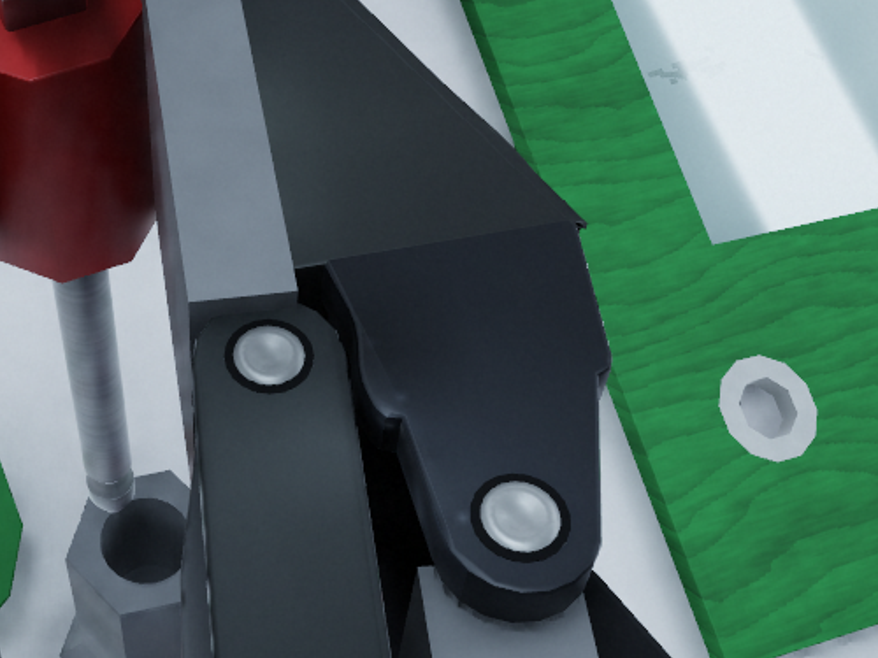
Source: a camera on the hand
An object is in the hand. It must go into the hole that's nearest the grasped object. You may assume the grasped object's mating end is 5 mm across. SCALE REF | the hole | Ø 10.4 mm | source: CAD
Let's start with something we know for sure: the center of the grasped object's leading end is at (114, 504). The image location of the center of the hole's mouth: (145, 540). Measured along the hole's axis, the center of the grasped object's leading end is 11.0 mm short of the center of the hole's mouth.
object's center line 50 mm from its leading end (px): (70, 211)
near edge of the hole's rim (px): (151, 583)
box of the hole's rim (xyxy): [100, 497, 191, 583]
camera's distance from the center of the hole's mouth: 17.7 cm
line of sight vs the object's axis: 29°
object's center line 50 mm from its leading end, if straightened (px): (80, 244)
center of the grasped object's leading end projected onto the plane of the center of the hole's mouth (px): (119, 545)
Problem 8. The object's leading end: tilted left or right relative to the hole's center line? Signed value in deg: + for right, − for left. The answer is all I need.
1
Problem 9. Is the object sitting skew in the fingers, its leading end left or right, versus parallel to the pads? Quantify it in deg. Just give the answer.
right, 1°
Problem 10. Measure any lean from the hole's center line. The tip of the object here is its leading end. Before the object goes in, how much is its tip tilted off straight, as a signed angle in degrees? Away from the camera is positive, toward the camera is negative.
-4°
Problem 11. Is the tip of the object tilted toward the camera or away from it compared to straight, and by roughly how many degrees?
Toward the camera, 4°
